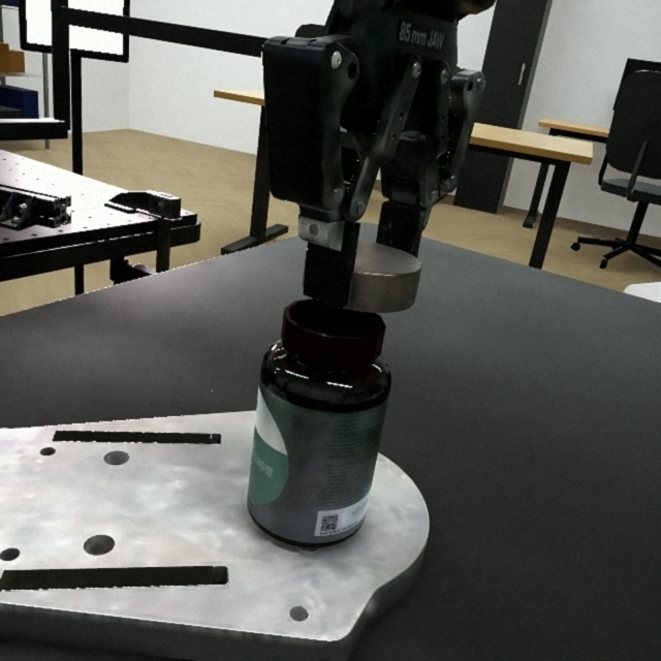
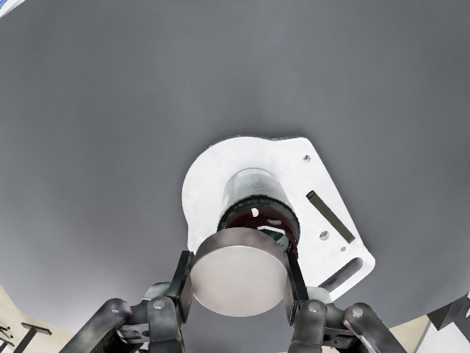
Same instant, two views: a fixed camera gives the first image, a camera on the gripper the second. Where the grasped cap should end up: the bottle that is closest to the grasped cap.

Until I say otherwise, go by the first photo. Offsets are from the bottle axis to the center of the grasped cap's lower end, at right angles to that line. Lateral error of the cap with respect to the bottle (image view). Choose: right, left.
Right
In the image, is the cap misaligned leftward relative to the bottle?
No
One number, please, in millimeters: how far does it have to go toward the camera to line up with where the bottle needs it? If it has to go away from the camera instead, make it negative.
+11.2 mm
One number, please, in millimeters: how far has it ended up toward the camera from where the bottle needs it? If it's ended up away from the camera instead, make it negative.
-11.2 mm
